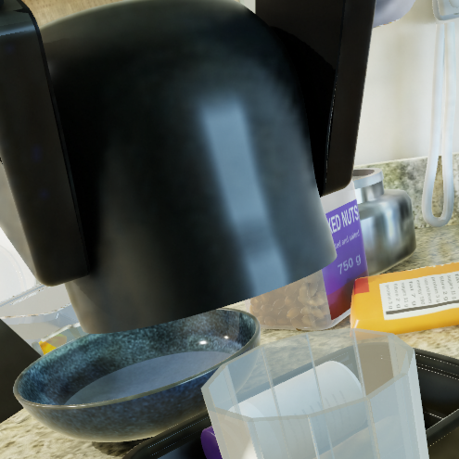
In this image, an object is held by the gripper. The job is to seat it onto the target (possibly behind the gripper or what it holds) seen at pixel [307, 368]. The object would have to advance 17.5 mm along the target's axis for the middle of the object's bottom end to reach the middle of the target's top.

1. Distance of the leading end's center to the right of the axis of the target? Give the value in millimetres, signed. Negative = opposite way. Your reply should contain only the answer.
-13.2

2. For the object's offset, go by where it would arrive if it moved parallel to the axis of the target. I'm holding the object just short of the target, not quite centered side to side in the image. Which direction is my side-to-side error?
Leftward.

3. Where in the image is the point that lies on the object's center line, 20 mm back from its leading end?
(173, 173)

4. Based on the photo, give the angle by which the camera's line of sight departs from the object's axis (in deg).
83

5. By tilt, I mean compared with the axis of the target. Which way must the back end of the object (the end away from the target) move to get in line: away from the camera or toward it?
Toward it

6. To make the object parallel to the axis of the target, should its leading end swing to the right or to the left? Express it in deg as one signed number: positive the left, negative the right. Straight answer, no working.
4

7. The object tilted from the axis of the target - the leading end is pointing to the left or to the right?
Right

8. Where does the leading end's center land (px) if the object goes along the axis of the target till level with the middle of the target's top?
(237, 376)

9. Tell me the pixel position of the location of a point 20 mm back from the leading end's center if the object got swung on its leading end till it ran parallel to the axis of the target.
(180, 172)

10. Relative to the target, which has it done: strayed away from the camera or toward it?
away

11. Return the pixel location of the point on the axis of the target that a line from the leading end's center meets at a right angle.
(287, 278)

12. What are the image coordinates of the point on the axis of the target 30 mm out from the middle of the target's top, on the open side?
(271, 206)

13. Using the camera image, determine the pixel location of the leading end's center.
(212, 288)

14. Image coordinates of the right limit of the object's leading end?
(335, 253)
